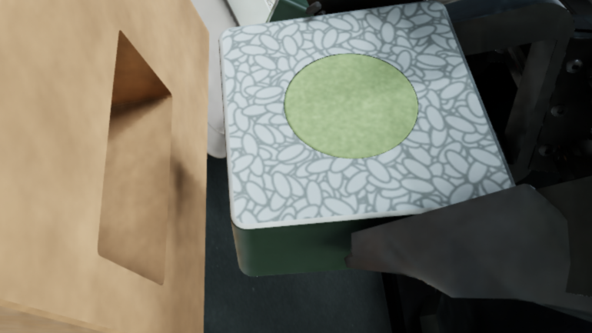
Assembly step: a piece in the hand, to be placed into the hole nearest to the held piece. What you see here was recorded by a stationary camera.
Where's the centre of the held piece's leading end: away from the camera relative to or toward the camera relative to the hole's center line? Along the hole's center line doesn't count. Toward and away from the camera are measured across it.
toward

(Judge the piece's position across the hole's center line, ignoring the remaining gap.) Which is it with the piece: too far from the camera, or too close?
Too close to the camera, 1.9 mm.

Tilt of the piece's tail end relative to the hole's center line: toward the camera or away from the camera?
away

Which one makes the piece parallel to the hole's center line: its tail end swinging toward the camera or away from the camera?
toward

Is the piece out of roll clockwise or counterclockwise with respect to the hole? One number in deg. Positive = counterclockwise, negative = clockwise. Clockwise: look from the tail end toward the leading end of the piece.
-6

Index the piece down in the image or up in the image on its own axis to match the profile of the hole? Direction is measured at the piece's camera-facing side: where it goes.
down

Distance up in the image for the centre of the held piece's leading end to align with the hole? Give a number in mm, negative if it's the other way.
0.7

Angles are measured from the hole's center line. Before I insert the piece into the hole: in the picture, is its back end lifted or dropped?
Dropped

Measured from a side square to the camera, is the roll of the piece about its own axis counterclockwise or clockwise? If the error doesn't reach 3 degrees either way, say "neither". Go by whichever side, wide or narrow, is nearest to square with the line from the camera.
clockwise

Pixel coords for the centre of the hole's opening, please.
(141, 160)

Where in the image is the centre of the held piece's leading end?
(228, 152)

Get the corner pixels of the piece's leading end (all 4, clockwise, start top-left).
(217, 27), (227, 101), (239, 278), (230, 228)

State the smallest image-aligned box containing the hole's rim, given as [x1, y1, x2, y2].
[96, 27, 173, 286]

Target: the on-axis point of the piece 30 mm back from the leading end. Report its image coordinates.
(416, 135)

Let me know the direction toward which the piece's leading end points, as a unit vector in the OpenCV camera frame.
[-0.99, 0.09, 0.13]

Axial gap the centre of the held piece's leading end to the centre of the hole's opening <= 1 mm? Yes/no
no

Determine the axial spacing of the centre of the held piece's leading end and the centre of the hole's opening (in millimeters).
16.8 mm

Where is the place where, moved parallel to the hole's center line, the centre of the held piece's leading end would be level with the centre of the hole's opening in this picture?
(138, 164)
